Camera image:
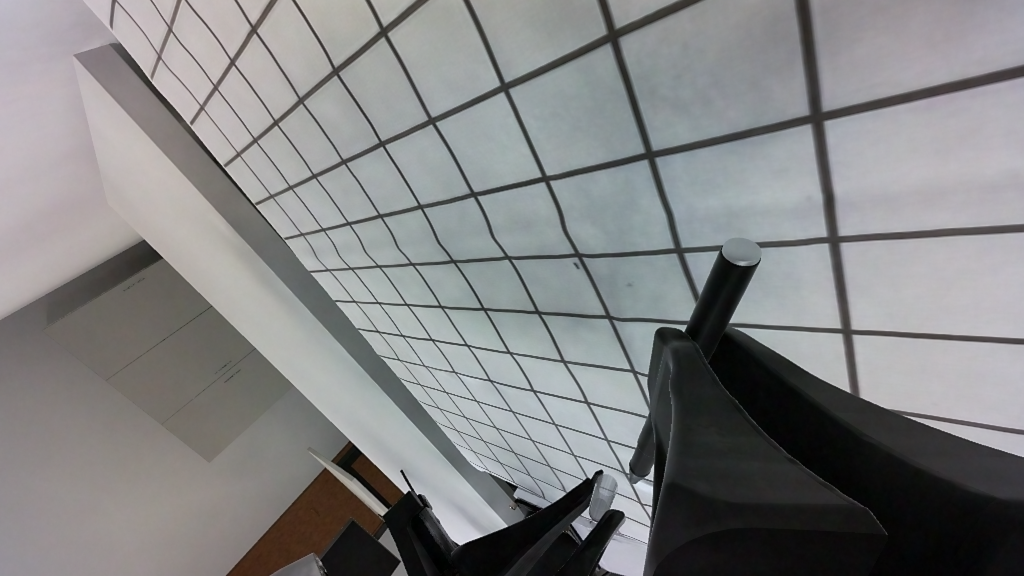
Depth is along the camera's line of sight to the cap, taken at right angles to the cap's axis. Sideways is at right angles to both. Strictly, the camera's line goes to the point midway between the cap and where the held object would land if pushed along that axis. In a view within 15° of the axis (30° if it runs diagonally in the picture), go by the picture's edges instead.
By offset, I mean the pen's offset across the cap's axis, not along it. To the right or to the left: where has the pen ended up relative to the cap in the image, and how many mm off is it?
To the right, 9 mm

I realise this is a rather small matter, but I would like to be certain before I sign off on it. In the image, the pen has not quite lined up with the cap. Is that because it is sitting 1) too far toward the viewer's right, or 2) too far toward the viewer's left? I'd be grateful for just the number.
1
